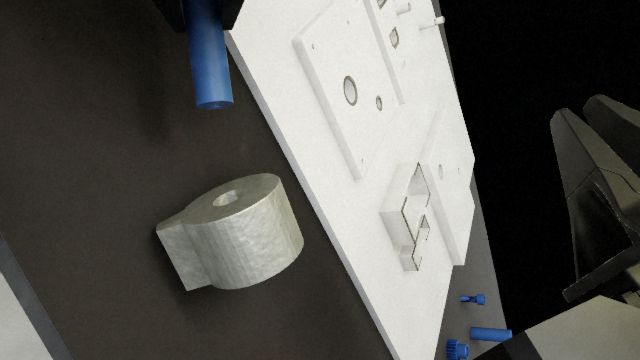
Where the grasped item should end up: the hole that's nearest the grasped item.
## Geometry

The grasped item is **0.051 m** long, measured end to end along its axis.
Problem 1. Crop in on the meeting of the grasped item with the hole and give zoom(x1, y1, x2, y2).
zoom(0, 0, 350, 350)
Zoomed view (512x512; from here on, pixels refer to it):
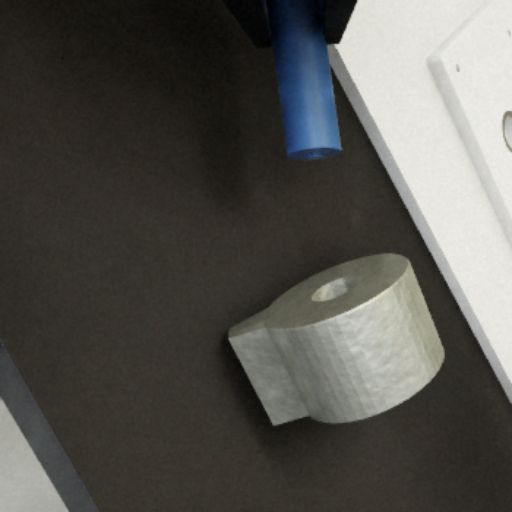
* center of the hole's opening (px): x=336, y=288
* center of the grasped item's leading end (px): x=315, y=157
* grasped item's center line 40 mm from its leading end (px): x=295, y=12
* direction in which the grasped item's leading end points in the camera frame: [0.14, 0.99, -0.01]
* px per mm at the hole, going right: 3.5
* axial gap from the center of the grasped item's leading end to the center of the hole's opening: 36.6 mm
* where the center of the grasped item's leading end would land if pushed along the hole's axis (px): x=364, y=276
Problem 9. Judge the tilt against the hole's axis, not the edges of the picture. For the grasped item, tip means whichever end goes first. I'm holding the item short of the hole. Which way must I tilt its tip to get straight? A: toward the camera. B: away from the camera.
B
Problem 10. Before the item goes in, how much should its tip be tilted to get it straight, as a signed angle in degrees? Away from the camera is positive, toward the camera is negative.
+18°
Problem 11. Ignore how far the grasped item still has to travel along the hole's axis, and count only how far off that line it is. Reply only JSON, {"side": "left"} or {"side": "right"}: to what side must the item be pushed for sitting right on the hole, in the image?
{"side": "left"}
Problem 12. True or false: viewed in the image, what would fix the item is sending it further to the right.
False
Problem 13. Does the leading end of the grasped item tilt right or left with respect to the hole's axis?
left
